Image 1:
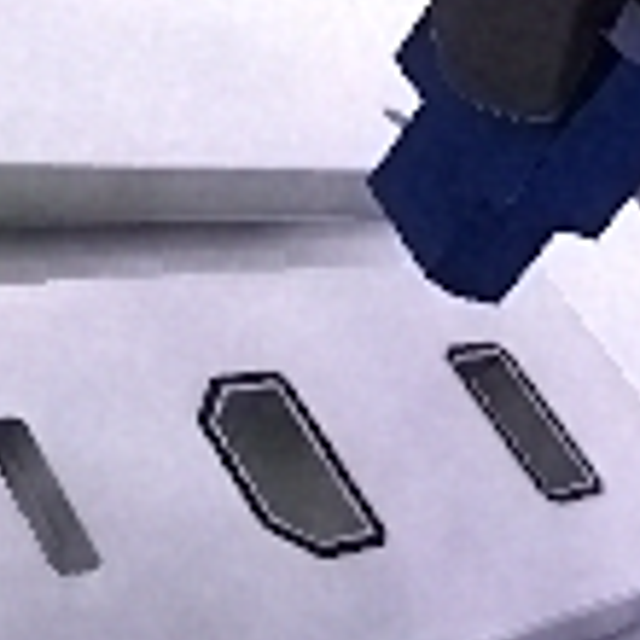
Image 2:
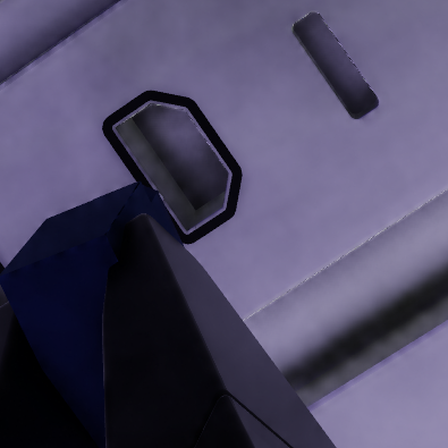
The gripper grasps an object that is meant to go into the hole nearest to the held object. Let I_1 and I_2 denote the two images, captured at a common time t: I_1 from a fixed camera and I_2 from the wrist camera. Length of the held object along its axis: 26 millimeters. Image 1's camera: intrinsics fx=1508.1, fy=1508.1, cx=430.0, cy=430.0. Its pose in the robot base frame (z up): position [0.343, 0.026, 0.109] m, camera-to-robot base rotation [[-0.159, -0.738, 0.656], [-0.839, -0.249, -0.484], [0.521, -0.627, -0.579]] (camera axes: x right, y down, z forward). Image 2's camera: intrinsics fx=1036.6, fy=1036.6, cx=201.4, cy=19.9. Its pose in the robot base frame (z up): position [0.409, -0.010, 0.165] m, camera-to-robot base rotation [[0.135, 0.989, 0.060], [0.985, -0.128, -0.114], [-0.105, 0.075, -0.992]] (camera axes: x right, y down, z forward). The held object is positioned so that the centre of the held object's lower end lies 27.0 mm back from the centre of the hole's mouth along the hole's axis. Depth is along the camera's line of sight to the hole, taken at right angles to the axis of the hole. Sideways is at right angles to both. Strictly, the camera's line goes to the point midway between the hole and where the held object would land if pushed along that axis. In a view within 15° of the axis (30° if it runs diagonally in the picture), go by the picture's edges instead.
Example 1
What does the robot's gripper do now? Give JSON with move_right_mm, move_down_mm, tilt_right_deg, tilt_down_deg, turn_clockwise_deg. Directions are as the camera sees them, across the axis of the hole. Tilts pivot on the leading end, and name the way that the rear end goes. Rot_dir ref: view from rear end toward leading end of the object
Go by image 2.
{"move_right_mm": 0.1, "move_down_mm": -5.1, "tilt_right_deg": 3, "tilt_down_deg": -6, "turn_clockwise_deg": 0}
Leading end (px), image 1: [426, 236]
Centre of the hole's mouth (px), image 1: [284, 462]
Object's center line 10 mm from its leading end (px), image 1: [491, 150]
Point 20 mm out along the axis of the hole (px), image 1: [388, 325]
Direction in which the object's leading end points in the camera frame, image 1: [-0.55, 0.67, 0.49]
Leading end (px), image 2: [150, 248]
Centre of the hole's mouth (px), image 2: [178, 161]
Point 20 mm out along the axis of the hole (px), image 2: [159, 193]
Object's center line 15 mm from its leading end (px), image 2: [122, 301]
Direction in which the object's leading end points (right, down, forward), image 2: [0.15, -0.17, 0.97]
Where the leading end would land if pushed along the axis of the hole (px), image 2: [178, 194]
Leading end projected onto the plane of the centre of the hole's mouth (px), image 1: [285, 426]
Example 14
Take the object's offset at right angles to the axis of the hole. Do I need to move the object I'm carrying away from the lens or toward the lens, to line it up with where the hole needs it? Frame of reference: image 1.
I need to move it toward the lens.
